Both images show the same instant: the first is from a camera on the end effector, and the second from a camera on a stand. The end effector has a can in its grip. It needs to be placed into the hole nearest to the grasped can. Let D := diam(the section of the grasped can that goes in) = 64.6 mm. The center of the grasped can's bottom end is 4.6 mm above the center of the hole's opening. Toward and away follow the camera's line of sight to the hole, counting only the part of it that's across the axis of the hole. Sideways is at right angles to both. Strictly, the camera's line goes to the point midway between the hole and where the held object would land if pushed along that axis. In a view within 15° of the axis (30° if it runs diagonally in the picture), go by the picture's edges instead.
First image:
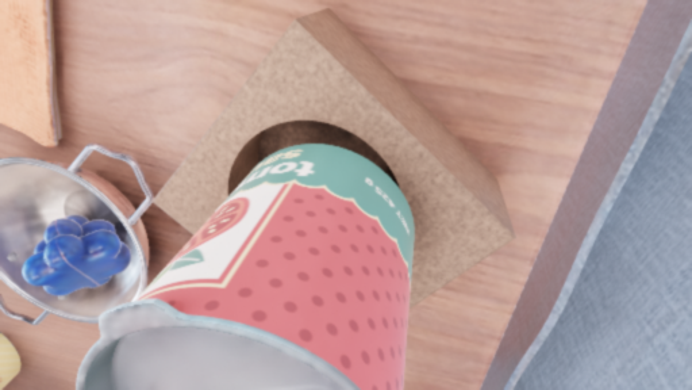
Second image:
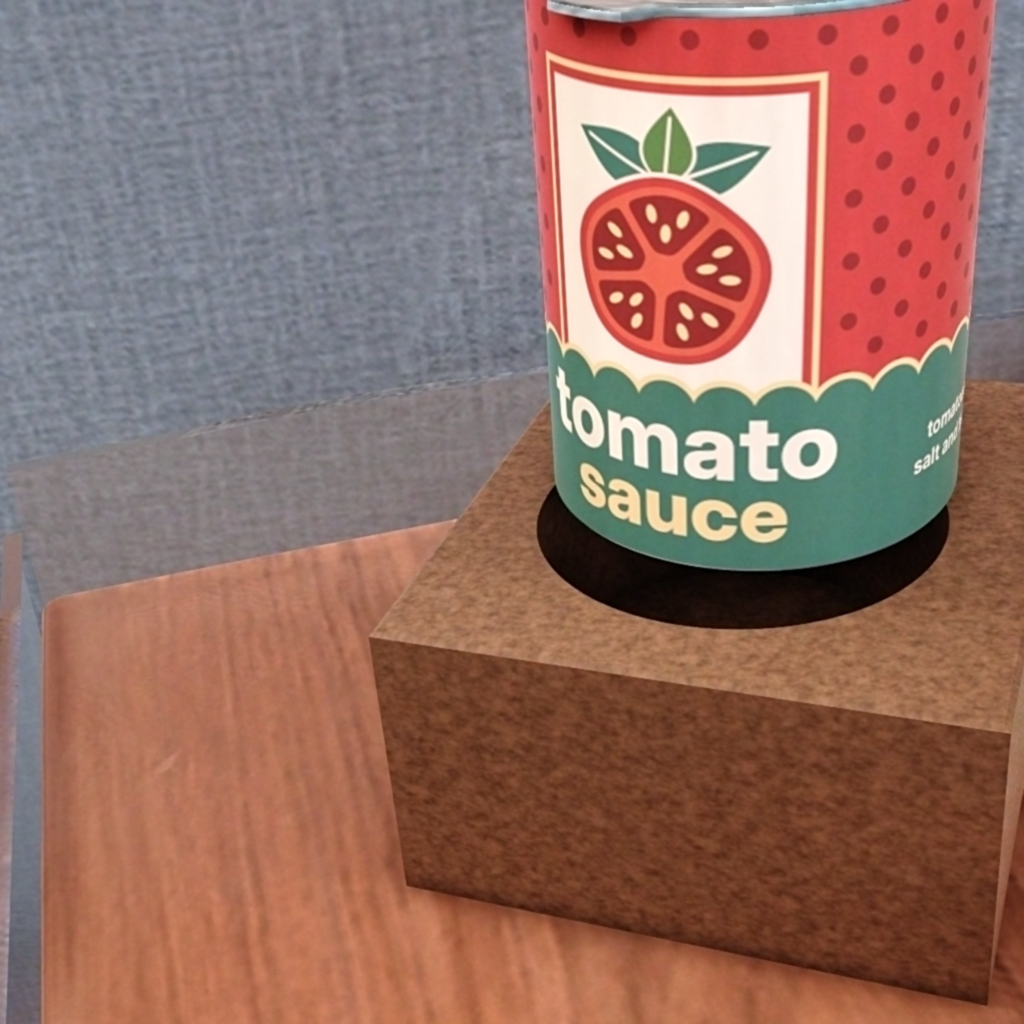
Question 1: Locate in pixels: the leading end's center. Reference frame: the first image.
(324, 227)
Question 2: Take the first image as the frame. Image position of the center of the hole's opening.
(313, 207)
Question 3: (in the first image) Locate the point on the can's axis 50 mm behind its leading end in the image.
(280, 329)
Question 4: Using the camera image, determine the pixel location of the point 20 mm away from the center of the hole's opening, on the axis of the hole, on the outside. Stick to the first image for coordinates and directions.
(298, 236)
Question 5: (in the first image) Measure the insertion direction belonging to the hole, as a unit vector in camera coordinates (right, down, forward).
[0.17, -0.45, 0.88]
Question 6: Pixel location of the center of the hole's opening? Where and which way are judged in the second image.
(738, 513)
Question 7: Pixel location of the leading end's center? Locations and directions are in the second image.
(751, 467)
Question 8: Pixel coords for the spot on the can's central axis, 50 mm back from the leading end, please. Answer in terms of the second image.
(754, 170)
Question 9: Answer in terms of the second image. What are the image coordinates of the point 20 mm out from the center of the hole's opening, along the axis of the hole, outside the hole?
(736, 402)
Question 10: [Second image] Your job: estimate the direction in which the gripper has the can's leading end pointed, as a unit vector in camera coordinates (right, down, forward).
[0.07, 0.86, 0.50]
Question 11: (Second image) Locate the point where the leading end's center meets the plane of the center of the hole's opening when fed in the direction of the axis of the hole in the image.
(751, 492)
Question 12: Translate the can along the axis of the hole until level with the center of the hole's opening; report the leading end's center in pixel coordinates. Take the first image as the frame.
(326, 220)
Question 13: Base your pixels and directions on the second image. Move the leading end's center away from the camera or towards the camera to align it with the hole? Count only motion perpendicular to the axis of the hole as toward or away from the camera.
Towards
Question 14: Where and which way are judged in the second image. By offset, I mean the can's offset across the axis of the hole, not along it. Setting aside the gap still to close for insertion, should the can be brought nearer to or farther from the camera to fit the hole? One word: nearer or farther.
nearer
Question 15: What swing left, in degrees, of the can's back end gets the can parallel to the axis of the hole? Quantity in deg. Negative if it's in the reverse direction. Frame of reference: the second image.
1
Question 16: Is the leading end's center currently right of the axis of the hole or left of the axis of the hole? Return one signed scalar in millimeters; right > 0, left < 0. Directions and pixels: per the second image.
2.2
